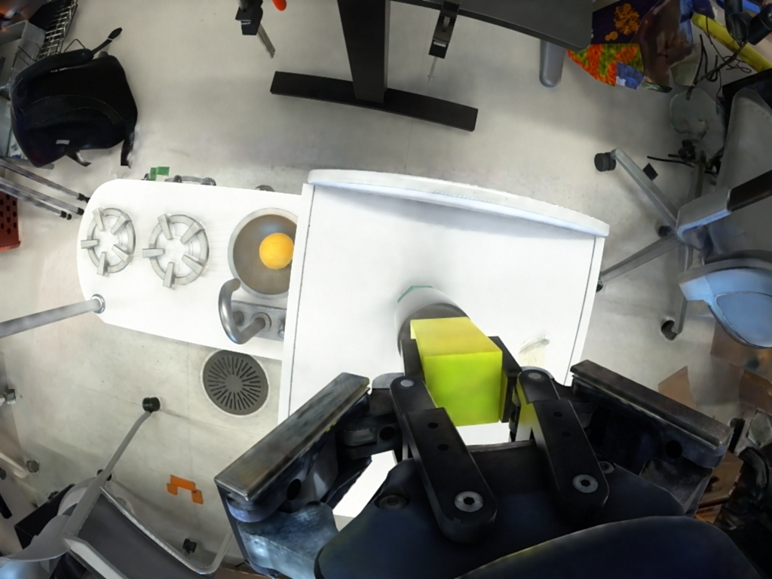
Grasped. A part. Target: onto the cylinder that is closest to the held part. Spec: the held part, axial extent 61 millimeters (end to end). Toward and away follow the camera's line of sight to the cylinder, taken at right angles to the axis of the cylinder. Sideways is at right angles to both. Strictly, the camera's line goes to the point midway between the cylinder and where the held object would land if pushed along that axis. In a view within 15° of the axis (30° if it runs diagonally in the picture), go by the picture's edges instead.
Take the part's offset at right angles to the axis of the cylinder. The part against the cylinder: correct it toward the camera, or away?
away
